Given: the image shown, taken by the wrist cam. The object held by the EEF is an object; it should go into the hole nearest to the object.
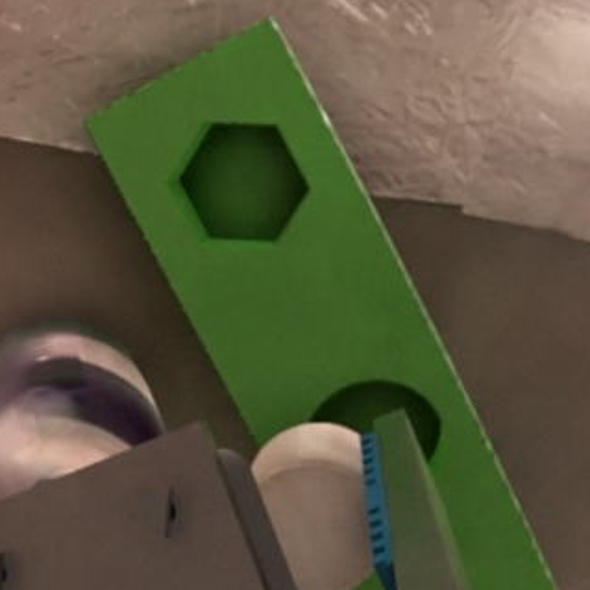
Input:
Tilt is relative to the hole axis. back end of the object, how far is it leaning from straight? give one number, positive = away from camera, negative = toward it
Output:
-2°
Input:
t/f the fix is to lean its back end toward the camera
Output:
false
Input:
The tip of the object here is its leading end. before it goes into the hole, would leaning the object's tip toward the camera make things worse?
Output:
no
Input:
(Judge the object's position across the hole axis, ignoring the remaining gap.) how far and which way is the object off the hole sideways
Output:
11.1 mm left
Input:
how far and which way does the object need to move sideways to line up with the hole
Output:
11.1 mm right
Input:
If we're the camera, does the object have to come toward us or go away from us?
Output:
toward us
